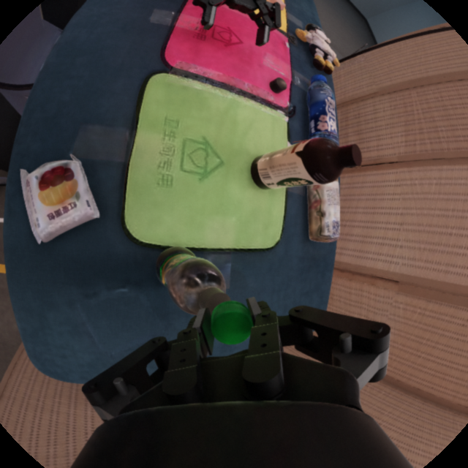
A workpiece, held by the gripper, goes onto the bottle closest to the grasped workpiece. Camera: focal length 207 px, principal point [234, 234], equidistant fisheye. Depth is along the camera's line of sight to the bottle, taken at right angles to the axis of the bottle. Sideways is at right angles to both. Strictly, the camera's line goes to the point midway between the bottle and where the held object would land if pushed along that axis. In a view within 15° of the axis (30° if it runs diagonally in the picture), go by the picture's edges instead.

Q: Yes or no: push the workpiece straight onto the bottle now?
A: No. Swing the workpiece's rear end 20.2° up in the image and 17.3° away from the camera, pivoting on its leading end. Then push it straight on.
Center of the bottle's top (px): [218, 306]
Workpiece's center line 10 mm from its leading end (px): [231, 324]
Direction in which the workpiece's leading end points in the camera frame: [-0.06, -0.12, 0.99]
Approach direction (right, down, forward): [-0.50, -0.09, 0.86]
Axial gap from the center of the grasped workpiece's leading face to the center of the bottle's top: 23.0 mm
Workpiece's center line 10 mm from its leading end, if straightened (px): [237, 323]
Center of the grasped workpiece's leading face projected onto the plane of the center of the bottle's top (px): [218, 306]
